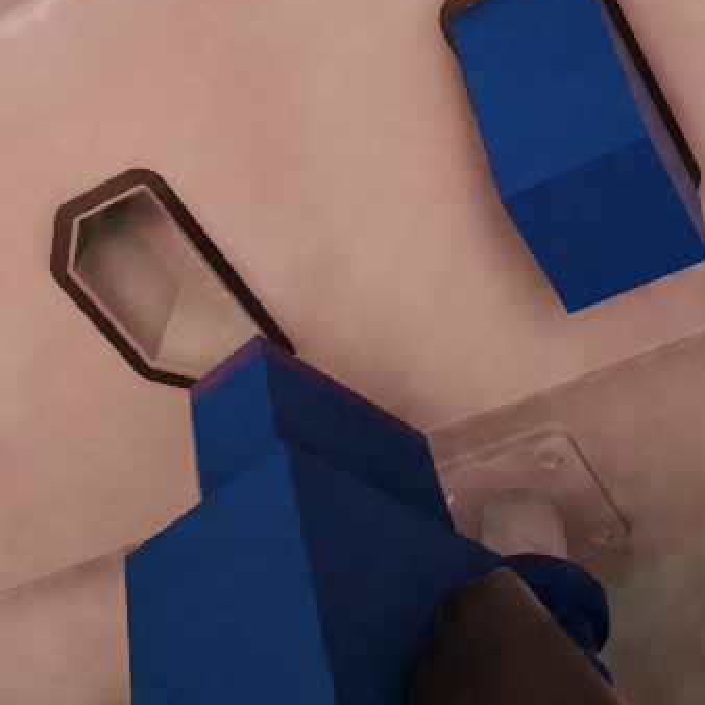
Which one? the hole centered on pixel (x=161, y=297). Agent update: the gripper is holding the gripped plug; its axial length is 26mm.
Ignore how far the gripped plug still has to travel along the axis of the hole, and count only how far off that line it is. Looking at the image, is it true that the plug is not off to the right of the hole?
No

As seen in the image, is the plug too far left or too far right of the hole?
Too far right

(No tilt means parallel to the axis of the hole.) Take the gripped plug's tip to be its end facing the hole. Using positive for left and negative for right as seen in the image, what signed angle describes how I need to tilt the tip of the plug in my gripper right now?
-17°

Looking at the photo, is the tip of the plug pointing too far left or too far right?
It's pointing too far left.

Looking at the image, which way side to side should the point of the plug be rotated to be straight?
Right

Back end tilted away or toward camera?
away

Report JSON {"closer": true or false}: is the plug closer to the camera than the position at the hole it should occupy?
{"closer": true}

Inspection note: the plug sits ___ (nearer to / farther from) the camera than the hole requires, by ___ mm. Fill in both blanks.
Nearer to, 8 mm
